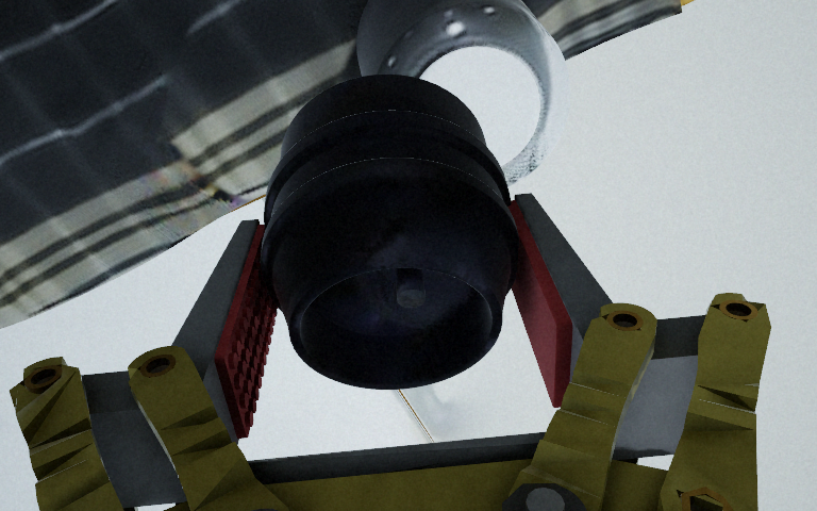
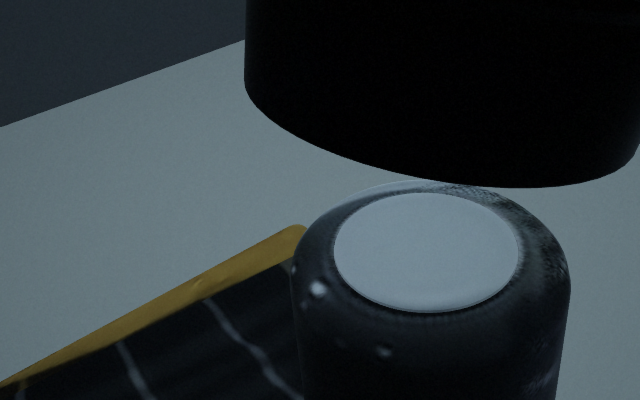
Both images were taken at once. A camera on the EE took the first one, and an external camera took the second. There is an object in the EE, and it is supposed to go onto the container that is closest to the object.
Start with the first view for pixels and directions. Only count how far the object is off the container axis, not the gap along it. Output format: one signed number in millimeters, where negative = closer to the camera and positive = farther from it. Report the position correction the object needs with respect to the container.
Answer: 16.1
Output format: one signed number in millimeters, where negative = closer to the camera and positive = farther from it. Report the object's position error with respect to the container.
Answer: -16.1
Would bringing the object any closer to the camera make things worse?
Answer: Yes
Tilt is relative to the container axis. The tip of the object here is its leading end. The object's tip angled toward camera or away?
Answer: toward
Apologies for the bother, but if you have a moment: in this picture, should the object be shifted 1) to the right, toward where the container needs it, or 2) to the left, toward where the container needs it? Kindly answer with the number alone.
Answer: 1
